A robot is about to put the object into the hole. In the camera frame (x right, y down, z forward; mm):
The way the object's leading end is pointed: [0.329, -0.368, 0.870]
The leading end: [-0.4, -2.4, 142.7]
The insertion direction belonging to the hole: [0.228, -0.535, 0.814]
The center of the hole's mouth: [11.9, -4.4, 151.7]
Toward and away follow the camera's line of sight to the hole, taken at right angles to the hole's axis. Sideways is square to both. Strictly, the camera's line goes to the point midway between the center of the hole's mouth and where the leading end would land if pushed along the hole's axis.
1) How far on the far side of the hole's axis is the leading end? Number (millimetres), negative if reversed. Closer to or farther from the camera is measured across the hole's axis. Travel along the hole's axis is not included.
-0.3

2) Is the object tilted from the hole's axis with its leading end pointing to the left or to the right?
Right

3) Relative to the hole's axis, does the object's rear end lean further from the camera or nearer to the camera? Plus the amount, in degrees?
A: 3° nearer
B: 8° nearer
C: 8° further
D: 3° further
B

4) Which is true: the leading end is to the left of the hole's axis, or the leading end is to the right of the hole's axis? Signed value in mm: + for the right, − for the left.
-10.5
